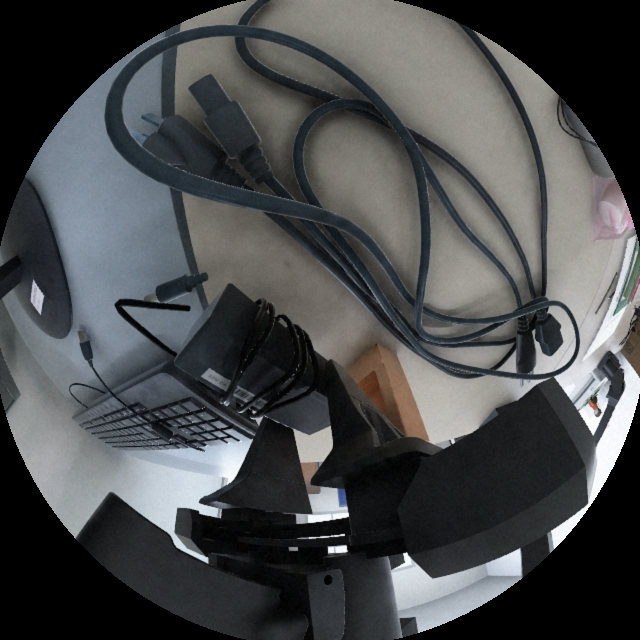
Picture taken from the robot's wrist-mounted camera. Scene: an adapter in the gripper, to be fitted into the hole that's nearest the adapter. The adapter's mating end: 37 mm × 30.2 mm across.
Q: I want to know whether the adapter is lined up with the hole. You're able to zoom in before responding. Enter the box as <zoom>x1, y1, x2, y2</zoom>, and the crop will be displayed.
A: <zoom>170, 200, 520, 550</zoom>
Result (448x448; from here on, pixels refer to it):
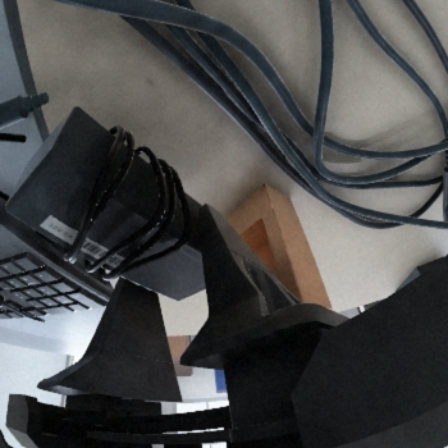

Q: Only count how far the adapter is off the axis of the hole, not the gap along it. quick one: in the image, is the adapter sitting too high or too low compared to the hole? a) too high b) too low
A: b

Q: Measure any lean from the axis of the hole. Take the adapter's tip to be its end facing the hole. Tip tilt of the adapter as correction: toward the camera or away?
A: As correction, the tip should be tilted 11.5° toward the camera.

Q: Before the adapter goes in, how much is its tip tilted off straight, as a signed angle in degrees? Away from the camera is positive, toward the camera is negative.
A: +11.5°

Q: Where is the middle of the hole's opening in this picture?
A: (242, 260)

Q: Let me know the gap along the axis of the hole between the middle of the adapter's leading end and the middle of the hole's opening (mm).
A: 22.7 mm

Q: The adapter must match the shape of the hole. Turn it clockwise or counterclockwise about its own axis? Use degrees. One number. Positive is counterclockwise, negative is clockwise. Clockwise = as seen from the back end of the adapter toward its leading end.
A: -1.8

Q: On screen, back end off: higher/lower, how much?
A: Higher, 8.3°

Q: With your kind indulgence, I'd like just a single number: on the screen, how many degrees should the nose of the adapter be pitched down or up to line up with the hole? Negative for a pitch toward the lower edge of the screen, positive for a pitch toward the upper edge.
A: +8.3°

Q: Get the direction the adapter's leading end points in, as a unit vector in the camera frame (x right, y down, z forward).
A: [0.65, 0.58, 0.49]

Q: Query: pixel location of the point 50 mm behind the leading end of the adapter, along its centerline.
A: (124, 216)

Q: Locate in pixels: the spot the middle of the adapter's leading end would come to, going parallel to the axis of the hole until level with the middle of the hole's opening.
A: (237, 274)
